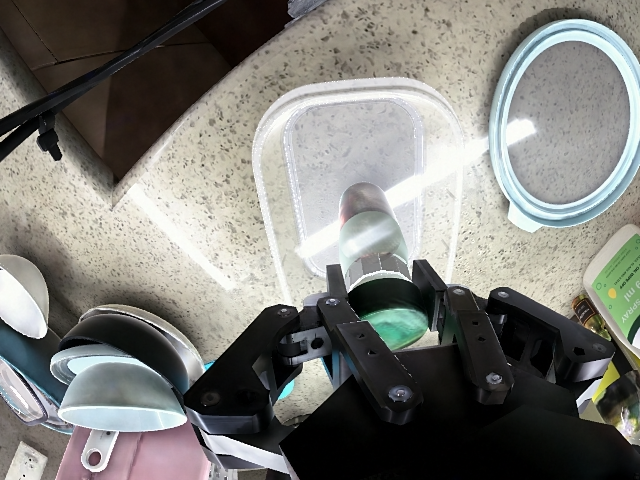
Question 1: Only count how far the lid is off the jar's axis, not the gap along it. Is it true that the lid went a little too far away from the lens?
No
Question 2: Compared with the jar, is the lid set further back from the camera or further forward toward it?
Further forward
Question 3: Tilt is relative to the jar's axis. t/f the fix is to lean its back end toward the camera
true
